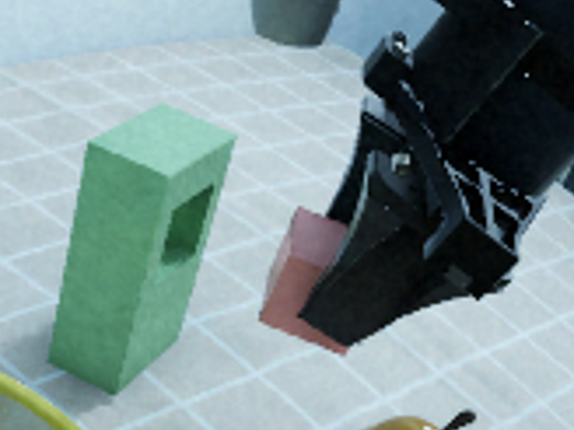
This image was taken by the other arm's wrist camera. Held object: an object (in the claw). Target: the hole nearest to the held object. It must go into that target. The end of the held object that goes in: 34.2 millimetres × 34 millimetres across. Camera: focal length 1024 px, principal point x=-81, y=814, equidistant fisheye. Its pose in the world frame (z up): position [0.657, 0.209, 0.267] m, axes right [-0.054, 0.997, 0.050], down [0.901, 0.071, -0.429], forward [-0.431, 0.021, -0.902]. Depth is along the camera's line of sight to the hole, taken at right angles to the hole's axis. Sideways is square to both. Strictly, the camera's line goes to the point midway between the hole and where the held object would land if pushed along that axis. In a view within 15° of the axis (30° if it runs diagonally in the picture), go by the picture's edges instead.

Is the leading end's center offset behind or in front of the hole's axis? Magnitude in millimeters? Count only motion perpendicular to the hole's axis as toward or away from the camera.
Hard to tell from this view: probably between 18 mm in front and 1 mm behind. A closer look or another angle would help.
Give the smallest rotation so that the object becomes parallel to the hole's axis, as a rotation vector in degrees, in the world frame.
[3, -2, -19]
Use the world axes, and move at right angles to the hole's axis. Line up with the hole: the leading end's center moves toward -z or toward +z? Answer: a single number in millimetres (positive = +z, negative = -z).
-9
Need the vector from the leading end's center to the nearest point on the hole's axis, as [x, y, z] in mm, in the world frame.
[-2.1, 1.5, -8.6]
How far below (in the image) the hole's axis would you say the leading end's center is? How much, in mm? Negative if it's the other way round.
-6
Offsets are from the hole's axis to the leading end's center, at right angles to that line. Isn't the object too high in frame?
Yes
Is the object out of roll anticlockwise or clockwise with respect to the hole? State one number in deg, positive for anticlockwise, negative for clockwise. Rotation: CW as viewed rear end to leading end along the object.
4
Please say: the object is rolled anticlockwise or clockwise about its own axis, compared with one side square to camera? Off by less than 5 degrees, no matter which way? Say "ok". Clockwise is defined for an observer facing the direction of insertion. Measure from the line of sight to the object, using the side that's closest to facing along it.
Anticlockwise
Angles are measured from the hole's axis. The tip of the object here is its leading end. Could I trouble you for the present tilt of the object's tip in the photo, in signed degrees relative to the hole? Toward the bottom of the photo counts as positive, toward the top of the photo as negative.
+6°
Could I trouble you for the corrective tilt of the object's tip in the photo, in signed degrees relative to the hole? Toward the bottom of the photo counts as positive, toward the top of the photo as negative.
-6°
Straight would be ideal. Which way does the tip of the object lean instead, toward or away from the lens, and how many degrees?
Toward the lens, 18°
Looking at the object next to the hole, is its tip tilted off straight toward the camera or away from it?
Its tip is tilted off toward the camera.
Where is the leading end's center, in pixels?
x=277, y=262
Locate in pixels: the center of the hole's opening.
x=184, y=233
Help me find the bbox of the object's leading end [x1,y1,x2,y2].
[256, 204, 297, 322]
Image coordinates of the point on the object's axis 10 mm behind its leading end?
x=303, y=273
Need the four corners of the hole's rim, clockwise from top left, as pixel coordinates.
x=173, y=209, x=215, y=181, x=195, y=254, x=153, y=287
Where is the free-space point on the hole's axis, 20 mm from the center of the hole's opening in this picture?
x=231, y=256
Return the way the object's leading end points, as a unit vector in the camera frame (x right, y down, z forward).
[-0.94, -0.34, 0.04]
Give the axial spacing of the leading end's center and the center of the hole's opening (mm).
38 mm
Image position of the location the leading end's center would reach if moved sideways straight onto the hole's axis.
x=273, y=278
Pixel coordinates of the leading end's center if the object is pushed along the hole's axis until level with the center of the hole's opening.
x=186, y=217
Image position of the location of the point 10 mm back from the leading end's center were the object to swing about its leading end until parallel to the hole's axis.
x=302, y=275
